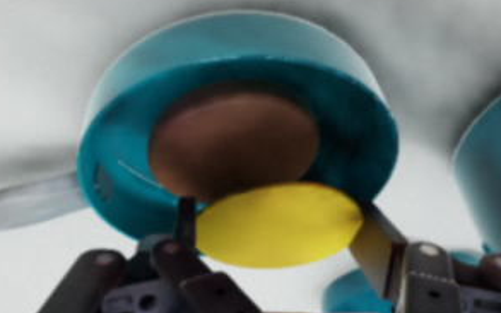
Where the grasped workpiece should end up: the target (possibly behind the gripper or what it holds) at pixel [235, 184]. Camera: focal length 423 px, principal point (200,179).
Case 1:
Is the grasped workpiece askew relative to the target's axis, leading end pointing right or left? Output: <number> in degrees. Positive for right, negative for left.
2

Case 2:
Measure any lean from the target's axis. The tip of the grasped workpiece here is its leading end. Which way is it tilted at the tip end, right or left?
right

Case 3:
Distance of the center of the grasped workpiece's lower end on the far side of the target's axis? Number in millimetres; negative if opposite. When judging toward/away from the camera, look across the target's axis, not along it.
22.0

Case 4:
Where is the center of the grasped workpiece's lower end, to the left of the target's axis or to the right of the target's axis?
right

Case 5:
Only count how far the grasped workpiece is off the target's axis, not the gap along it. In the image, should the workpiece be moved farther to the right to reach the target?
No

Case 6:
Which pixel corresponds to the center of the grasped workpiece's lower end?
(273,228)

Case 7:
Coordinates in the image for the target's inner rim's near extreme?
(211,62)

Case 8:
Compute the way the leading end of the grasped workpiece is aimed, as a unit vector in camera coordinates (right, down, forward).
[0.00, -0.81, 0.58]

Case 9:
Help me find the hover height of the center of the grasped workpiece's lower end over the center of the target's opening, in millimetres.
7.9 mm

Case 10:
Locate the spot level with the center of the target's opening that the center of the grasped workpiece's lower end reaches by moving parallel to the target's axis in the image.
(271,211)
